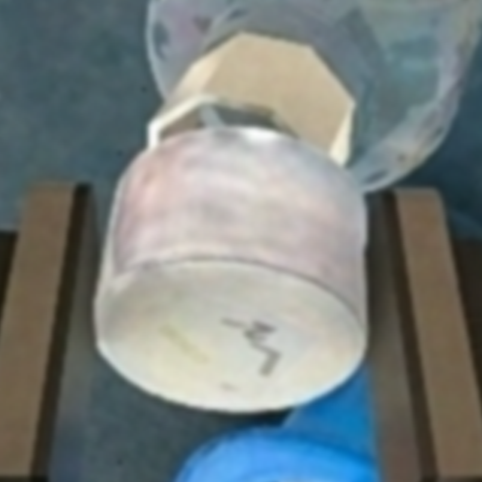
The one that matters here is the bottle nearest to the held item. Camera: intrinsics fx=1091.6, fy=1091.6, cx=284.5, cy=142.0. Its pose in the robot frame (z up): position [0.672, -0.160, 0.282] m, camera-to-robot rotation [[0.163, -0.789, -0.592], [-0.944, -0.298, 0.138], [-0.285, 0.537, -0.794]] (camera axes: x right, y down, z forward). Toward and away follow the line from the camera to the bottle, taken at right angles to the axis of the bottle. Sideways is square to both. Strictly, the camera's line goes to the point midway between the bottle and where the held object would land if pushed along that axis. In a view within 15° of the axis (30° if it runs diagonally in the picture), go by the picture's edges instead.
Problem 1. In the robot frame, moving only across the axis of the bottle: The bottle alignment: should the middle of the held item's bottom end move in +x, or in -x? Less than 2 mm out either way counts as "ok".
-x
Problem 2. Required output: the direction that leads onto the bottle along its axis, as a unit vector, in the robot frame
[0.00, 0.00, -1.00]
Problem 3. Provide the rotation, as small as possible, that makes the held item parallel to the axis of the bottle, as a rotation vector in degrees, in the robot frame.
[-15, 10, 0]
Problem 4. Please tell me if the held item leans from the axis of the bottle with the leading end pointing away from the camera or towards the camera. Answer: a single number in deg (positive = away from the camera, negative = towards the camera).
-6
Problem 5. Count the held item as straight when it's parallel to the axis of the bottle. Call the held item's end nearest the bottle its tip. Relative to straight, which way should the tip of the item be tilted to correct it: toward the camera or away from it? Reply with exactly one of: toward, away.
away
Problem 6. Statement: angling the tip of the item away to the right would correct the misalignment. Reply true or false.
true
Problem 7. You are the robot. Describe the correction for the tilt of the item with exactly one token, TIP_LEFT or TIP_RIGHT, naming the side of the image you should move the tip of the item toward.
TIP_RIGHT
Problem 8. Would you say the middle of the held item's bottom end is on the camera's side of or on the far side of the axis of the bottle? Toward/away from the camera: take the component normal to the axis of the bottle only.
camera's side
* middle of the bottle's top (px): (231, 175)
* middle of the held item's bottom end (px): (241, 207)
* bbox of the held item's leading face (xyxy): [118, 120, 366, 280]
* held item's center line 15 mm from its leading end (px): (232, 301)
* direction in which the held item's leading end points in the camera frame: [0.05, -0.73, 0.68]
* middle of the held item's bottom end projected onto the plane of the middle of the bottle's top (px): (264, 166)
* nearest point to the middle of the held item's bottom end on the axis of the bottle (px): (207, 216)
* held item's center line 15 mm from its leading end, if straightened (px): (202, 279)
